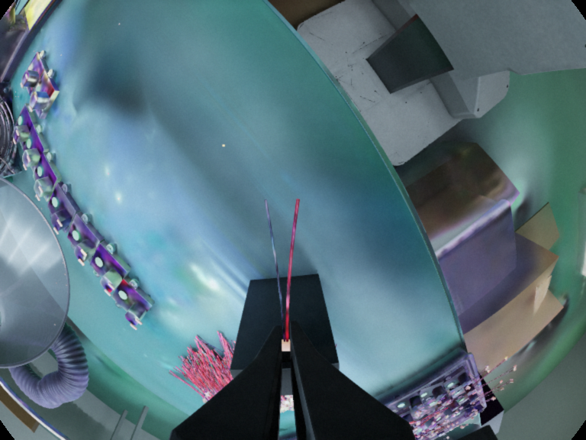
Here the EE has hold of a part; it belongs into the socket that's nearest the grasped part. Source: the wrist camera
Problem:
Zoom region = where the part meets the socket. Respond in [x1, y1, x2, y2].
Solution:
[240, 290, 340, 390]
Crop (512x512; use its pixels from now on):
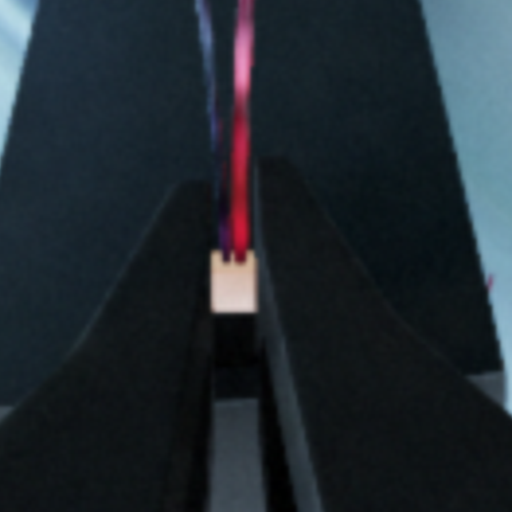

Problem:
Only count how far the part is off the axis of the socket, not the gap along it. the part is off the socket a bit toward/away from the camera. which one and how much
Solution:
toward, 1.8 mm

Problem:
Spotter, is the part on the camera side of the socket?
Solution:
Yes

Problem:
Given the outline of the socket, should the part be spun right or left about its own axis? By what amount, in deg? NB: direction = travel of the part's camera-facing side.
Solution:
Can't tell exactly from this view: probably between 13° left and 16° right. A closer look or another angle would help.

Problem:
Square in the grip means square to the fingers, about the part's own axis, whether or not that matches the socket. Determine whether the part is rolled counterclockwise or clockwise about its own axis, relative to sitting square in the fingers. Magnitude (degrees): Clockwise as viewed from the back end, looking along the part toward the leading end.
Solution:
Unclear from this view: somewhere between 6° clockwise and 23° counterclockwise. A closer look or another angle would help.

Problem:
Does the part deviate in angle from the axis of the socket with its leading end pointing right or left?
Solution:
left

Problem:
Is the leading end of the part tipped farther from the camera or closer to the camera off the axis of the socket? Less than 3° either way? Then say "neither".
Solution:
neither

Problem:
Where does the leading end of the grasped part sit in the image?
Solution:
[235, 302]

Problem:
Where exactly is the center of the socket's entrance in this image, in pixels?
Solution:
[237, 341]

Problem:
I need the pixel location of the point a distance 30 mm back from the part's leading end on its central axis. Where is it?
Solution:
[229, 53]

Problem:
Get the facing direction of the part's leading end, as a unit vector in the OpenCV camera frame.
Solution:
[0.00, 0.96, 0.28]

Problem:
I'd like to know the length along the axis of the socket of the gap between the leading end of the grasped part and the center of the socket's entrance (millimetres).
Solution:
7.9 mm

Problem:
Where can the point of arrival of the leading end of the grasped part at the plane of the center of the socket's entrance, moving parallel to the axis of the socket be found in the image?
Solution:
[244, 353]

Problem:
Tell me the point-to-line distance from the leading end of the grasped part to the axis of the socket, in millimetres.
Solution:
1.8 mm
